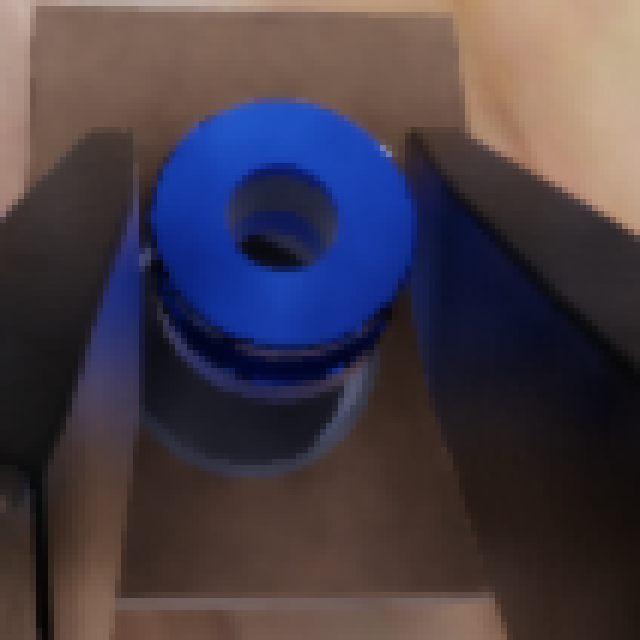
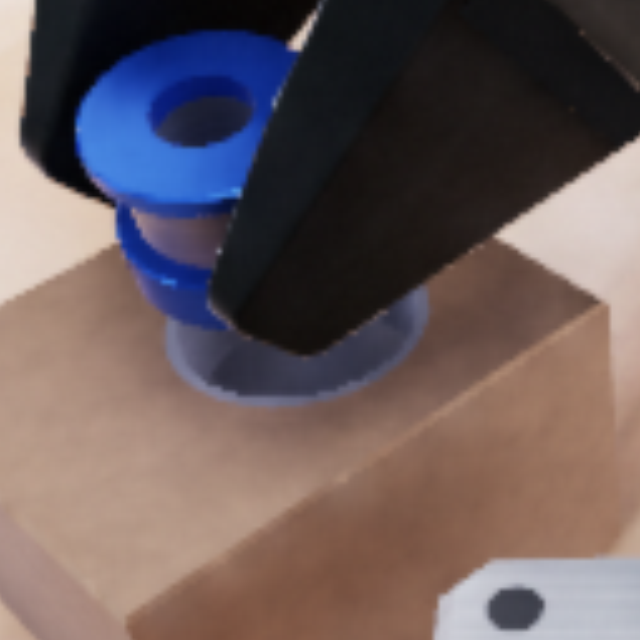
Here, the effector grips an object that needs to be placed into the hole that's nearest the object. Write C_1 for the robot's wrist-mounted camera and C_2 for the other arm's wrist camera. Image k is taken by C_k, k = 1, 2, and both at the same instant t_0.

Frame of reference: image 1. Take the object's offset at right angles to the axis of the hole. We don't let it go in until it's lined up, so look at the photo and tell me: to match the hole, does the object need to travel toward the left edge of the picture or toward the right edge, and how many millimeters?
Toward the left edge, 1 mm

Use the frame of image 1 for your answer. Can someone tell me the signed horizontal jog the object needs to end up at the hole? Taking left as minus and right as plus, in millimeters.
-1 mm

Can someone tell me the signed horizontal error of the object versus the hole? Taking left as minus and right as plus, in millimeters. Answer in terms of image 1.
+1 mm

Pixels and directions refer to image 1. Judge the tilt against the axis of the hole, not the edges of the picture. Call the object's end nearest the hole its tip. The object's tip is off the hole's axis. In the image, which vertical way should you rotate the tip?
Up

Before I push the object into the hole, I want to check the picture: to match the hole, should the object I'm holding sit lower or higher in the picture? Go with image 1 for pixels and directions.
lower

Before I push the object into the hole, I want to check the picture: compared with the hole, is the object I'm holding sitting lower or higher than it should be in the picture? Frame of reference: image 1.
higher

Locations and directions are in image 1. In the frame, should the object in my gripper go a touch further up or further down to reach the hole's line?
down

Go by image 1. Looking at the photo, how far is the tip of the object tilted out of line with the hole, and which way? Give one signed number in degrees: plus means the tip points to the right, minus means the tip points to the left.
6°

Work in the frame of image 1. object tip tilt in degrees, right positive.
6

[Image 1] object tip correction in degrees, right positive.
-6
